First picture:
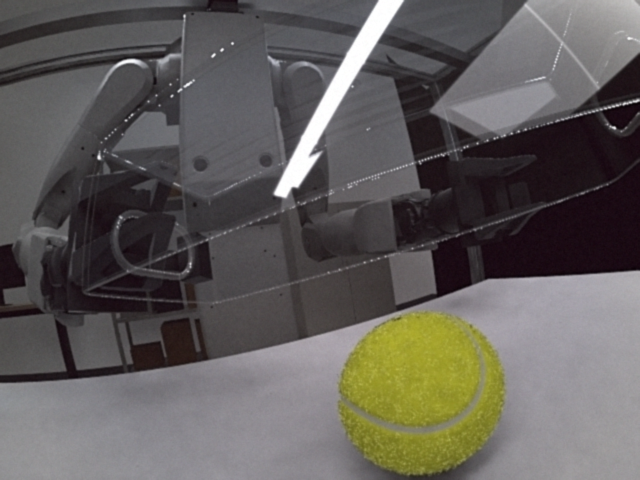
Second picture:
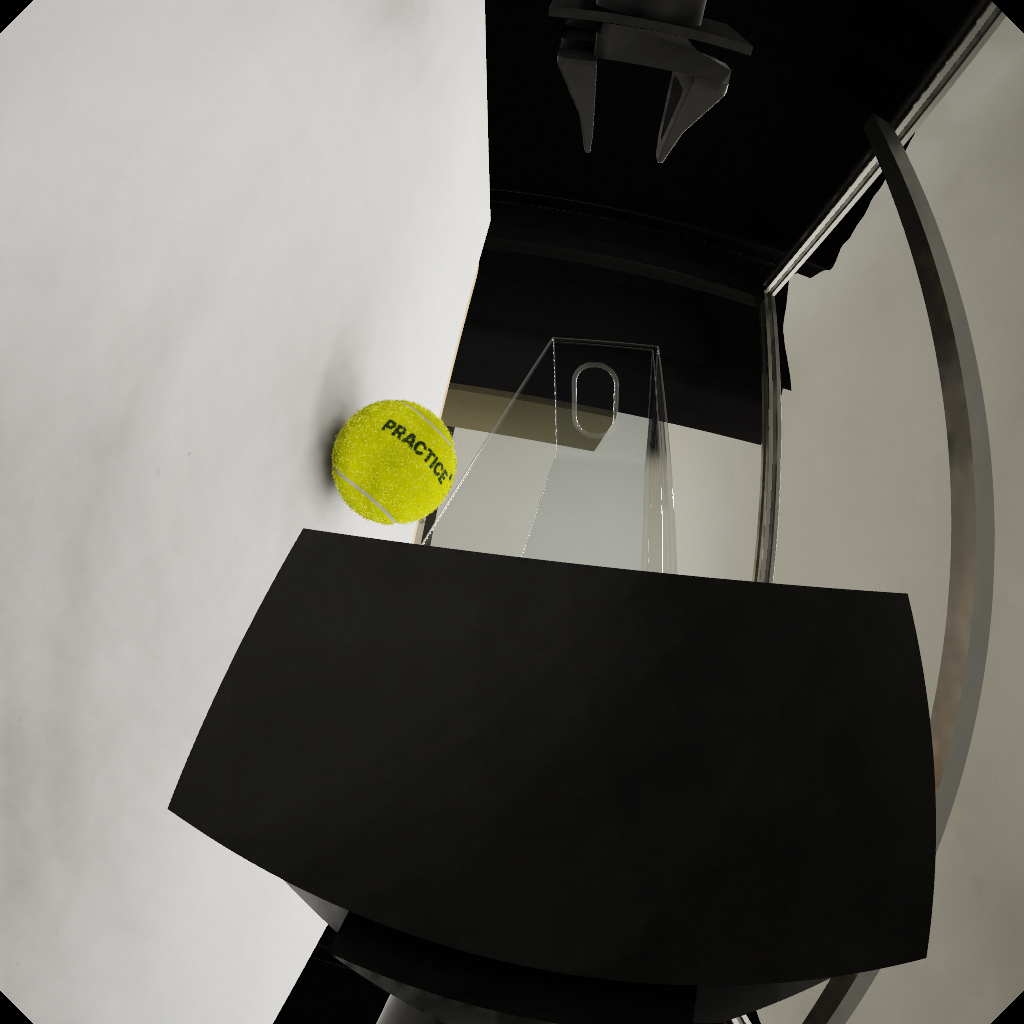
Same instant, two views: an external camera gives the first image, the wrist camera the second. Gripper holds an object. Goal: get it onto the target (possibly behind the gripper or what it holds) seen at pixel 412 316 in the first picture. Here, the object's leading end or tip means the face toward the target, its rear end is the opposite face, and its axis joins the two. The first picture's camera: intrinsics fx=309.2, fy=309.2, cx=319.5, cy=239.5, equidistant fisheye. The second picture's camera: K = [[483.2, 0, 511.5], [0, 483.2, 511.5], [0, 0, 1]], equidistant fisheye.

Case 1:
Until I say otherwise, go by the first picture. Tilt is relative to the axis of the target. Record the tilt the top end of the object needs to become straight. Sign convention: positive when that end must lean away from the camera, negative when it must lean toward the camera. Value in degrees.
-12°

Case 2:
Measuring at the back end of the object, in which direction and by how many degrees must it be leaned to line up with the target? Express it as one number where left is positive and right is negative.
-6°

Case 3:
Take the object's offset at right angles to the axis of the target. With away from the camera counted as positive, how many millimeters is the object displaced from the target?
-3.3 mm
